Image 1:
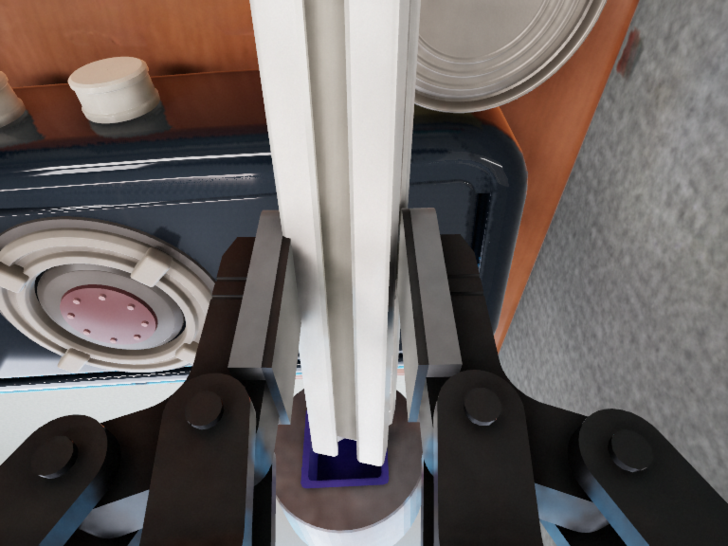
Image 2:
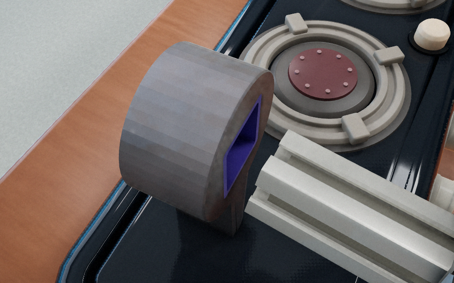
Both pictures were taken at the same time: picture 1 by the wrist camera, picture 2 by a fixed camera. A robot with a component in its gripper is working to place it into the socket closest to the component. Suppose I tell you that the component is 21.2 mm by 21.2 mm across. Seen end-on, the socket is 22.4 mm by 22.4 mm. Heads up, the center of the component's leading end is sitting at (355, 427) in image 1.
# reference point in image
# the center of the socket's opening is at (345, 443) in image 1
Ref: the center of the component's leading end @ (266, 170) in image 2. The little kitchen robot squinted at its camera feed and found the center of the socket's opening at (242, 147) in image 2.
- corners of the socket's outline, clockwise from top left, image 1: (312, 413), (378, 409), (381, 477), (307, 481)
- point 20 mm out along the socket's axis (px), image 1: (338, 412)
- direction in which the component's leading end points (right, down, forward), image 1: [0.01, 0.77, 0.63]
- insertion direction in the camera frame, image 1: [0.07, 0.70, 0.71]
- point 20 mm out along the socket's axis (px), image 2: (301, 171)
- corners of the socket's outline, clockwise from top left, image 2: (258, 100), (255, 141), (226, 192), (226, 155)
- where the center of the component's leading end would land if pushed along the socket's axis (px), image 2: (236, 158)
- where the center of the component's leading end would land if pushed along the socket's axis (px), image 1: (358, 442)
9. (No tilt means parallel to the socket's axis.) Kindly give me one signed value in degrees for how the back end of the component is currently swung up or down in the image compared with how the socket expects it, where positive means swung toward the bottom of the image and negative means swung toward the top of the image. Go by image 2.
+6°
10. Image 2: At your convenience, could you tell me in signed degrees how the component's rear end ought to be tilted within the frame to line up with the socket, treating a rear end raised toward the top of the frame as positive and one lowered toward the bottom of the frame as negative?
+6°
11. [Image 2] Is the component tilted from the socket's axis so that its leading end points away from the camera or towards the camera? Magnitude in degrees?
3 deg towards
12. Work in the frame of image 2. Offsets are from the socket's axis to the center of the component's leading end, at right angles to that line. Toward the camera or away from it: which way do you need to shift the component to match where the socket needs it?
Away
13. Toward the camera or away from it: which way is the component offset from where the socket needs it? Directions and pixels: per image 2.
Toward
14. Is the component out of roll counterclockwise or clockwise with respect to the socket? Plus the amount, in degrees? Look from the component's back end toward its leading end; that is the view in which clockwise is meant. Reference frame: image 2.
14 deg clockwise
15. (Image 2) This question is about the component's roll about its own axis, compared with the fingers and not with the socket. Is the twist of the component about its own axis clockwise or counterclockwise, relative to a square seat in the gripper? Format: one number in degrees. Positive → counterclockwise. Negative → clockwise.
-13
